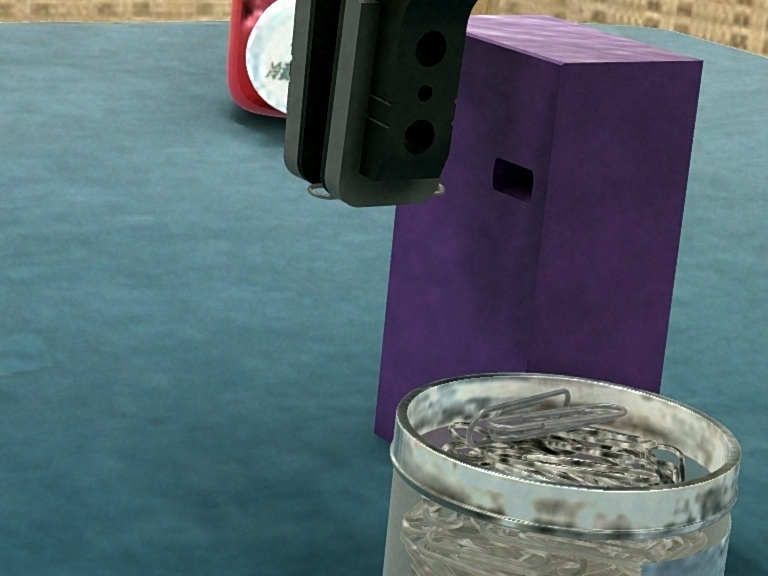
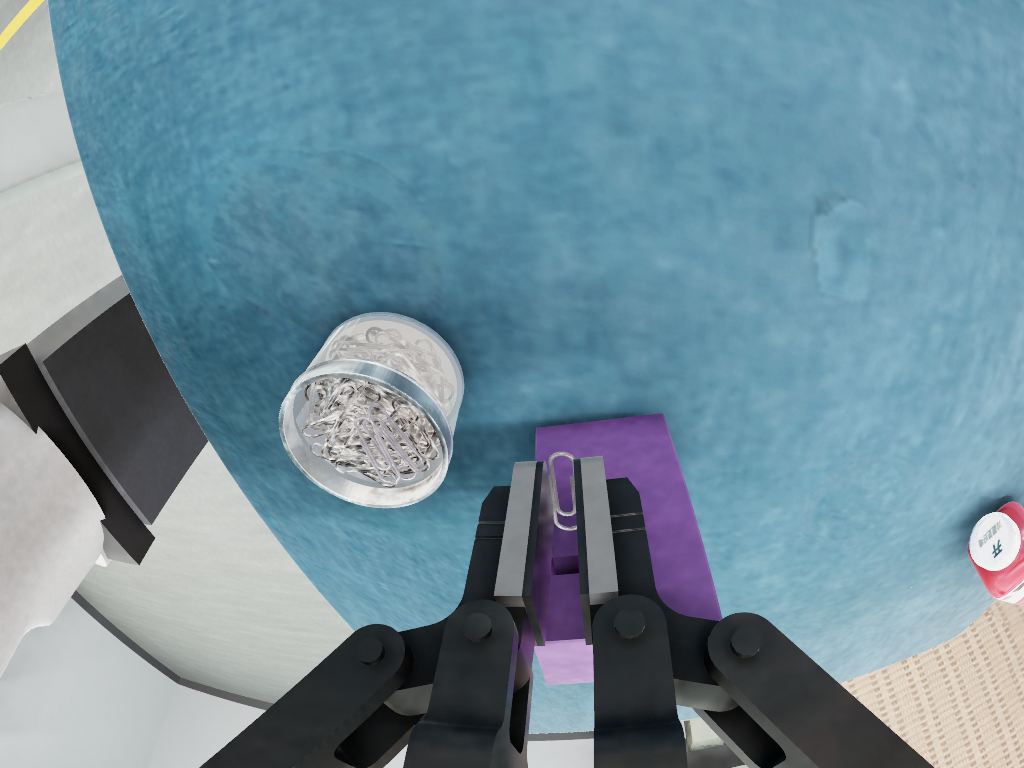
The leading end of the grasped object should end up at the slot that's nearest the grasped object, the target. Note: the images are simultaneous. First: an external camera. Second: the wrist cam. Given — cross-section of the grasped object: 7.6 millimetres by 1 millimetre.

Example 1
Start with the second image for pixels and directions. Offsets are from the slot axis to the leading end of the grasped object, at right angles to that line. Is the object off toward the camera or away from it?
away
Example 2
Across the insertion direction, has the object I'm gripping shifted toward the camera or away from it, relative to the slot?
It has shifted away from the camera.
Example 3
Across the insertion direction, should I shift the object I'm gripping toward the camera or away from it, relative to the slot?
I should shift it toward the camera.
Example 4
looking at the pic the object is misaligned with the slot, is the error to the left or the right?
to the right
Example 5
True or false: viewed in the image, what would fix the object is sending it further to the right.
False
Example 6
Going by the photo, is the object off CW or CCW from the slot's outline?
It's off 8° CW.
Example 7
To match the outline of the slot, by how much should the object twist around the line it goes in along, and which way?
Anticlockwise, 8°.
